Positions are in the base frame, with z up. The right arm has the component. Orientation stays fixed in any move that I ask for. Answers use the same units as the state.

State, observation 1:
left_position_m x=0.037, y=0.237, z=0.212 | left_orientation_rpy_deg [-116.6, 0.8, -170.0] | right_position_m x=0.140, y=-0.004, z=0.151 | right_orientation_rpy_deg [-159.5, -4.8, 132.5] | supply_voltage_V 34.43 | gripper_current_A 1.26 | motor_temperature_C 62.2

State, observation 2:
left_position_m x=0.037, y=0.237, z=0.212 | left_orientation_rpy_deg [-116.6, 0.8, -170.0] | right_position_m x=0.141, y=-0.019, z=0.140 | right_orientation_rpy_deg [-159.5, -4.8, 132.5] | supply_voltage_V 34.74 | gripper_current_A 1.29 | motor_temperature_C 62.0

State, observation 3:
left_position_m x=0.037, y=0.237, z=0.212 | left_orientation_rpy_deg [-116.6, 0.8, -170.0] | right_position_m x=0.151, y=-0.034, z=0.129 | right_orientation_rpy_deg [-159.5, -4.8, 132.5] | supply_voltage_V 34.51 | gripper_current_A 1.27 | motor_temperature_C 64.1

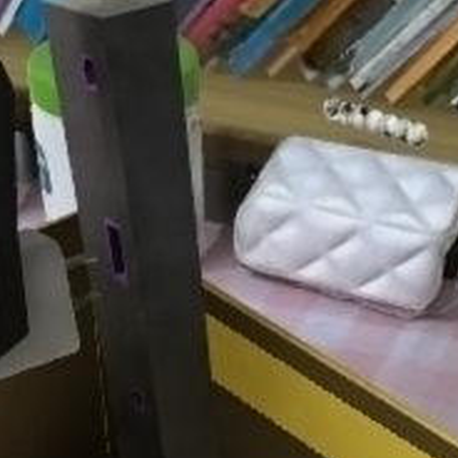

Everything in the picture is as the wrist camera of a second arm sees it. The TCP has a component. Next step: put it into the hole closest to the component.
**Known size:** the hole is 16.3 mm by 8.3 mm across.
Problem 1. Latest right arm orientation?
[-159.5, -4.8, 132.5]
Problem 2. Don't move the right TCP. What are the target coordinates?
x=0.151, y=-0.034, z=0.129
